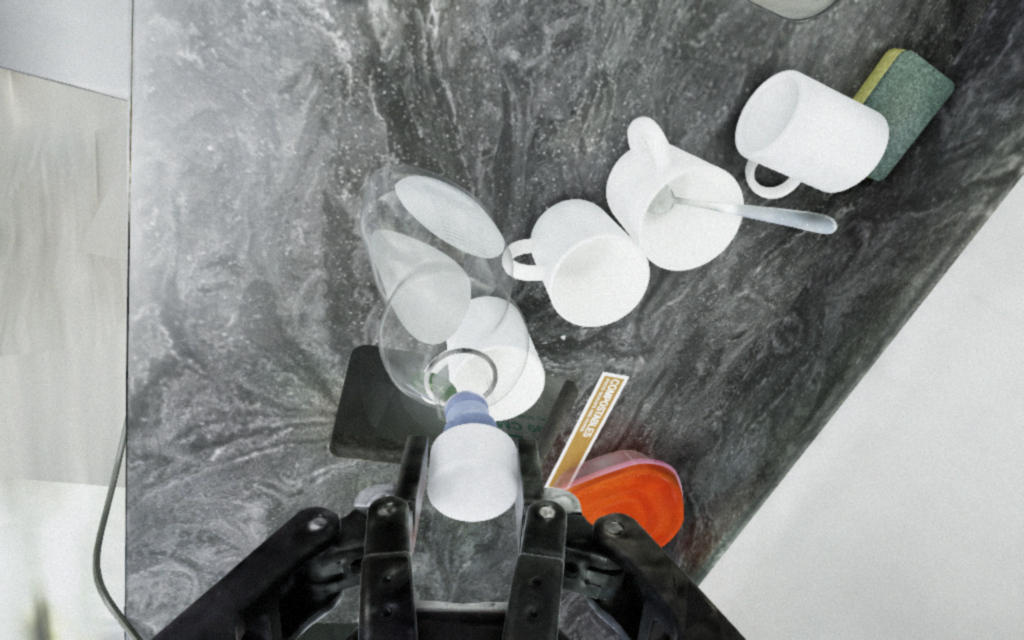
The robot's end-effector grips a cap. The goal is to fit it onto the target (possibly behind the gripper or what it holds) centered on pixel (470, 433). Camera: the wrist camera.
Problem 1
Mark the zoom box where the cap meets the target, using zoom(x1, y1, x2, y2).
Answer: zoom(420, 390, 550, 520)
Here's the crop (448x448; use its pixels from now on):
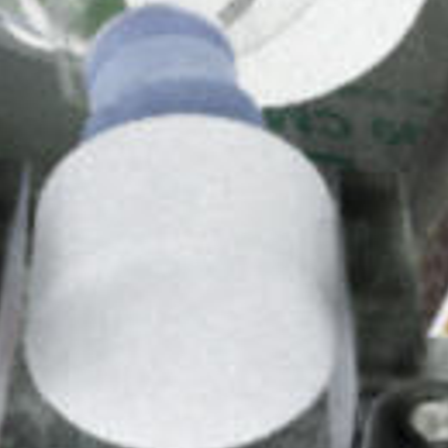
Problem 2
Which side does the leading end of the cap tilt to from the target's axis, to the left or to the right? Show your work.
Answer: Leading end at [185, 224]
10 mm back along its center line: [184, 296]
If it were straight, that would be at [196, 295]
The difference has a component of 12.9 px to the left
At about 9.81 px/mm, that's 12.9 / 9.81 = 1.3 mm
Its tail end leans asin(1.3 / 10) = 7° that way, so its leading end points to the right
Answer: right
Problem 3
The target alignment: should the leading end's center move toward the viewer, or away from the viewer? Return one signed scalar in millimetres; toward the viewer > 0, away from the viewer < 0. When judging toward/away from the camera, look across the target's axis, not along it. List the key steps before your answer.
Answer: Leading end at [185, 224], target at [174, 149]
Gap along the axis ≈ 9.0 mm
Pushed straight on, it lands at [176, 165]
Its miss has a component of 15.5 px away from the viewer
Scale that way ≈ 6.62 px/mm
Offset = 15.5 / 6.62 = 2.3 mm
Answer: +2.3
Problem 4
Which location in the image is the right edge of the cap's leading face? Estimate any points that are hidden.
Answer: [334, 212]
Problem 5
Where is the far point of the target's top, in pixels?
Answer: [184, 216]
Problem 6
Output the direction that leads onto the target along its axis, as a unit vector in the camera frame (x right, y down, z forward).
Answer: [-0.17, -0.52, 0.84]
